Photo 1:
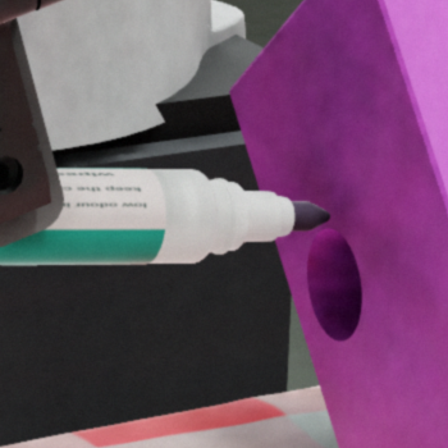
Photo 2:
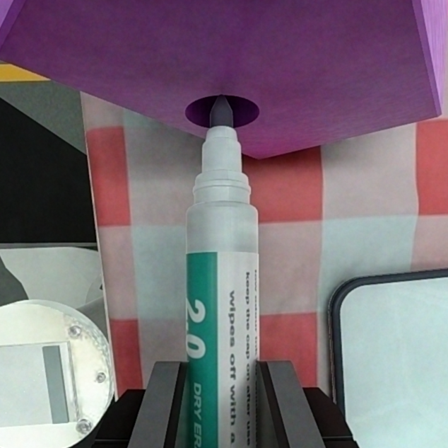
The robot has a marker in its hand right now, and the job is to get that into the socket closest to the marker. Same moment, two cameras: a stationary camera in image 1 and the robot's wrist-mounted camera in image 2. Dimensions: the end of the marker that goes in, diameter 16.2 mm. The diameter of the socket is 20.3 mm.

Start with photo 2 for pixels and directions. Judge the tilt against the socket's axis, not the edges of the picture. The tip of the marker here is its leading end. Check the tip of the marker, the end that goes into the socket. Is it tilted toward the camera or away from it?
Away from it
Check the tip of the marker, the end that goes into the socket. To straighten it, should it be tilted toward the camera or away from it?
Toward the camera
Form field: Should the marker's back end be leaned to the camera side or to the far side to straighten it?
The back end should be leaned 7° to the far side.
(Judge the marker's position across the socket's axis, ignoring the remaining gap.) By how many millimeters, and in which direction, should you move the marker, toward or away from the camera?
12.9 mm away from the camera
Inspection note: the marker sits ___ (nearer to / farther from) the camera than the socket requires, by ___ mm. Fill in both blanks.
Nearer to, 12.9 mm
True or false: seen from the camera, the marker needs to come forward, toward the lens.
False
